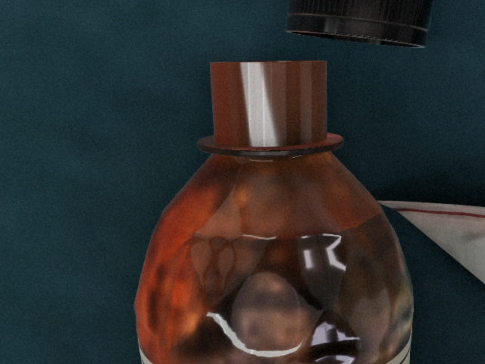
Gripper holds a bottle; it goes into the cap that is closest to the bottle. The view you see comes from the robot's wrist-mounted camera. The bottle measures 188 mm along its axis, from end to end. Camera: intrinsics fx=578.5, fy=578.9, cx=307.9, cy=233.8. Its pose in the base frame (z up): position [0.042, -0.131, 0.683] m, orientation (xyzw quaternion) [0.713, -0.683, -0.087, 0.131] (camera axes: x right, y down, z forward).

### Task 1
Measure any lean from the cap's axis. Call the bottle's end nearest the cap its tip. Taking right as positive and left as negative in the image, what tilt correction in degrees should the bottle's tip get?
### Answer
7°

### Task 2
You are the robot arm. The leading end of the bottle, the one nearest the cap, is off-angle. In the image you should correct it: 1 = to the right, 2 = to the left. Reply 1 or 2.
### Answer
1

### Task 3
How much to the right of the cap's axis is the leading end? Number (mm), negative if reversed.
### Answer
-17.9

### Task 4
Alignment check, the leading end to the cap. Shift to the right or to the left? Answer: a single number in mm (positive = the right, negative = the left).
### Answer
17.9

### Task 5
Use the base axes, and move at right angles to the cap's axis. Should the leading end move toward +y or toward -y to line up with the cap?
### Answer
-y

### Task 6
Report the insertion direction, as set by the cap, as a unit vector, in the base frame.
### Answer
[1.00, -0.06, 0.00]

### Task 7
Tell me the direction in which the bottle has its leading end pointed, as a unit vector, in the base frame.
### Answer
[1.00, 0.06, -0.01]

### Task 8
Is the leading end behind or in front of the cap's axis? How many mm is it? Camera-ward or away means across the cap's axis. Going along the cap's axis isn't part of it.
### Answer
Can't tell exactly from this view: somewhere between 5.0 mm in front and 7.0 mm behind. A closer look or another angle would help.

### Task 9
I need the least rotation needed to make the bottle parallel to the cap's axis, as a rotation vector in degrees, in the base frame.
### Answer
[0, 0, -7]
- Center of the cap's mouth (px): [355, 39]
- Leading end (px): [268, 61]
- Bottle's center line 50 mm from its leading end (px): [275, 278]
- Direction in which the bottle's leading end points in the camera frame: [-0.01, -0.95, -0.30]
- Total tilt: 7 deg
